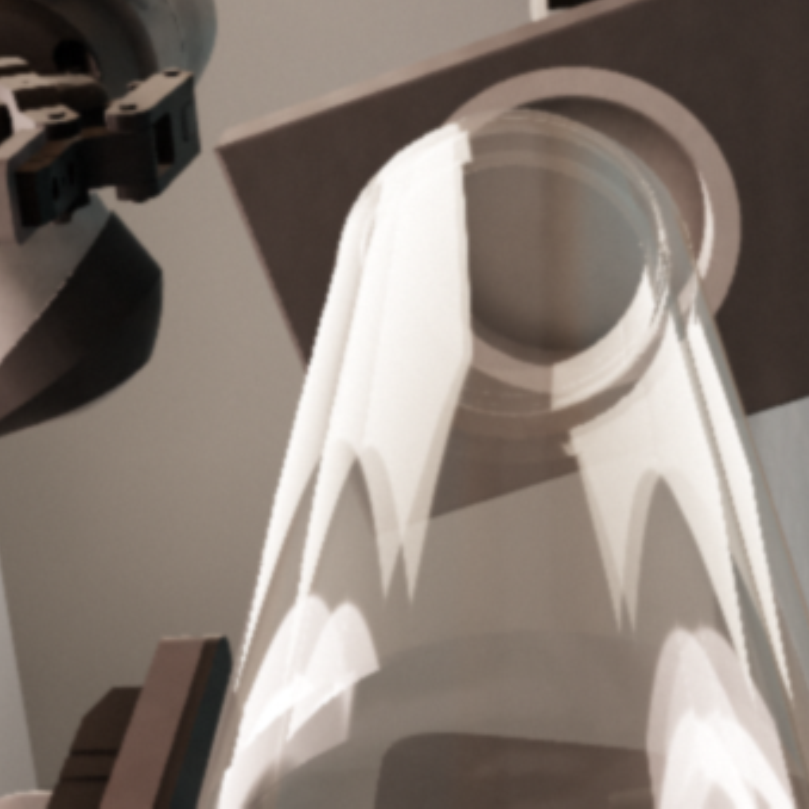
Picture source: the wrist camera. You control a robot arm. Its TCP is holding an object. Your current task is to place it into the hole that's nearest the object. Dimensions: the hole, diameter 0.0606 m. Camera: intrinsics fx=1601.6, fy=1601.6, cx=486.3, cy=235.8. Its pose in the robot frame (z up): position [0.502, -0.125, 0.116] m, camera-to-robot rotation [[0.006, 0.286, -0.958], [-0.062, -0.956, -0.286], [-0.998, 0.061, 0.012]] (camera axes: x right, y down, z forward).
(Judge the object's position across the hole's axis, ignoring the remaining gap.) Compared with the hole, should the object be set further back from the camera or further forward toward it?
Further back
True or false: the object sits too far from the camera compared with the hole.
False
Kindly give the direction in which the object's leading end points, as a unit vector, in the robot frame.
[-1.00, 0.07, -0.02]
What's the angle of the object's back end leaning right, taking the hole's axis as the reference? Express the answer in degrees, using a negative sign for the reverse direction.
-1
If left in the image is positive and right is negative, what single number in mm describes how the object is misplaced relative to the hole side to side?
+12 mm
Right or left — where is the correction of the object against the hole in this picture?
Right
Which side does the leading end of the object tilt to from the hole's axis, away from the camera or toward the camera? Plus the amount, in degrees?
toward, 4 deg
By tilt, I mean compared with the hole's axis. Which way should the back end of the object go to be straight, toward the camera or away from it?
Toward the camera, by 4°.
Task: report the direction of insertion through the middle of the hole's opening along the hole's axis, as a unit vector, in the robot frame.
[-1.00, 0.00, 0.00]
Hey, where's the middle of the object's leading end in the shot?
(514, 248)
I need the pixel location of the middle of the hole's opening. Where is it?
(570, 235)
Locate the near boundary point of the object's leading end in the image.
(493, 108)
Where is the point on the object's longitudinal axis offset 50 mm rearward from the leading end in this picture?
(517, 352)
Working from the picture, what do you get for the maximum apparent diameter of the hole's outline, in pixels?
285 px
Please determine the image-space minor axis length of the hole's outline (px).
271 px
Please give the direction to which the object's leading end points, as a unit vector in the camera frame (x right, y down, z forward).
[0.01, -0.35, 0.94]
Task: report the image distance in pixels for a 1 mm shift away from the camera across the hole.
4.5
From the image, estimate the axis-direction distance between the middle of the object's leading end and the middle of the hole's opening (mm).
21 mm
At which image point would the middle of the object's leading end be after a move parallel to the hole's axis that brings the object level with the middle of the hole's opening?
(511, 218)
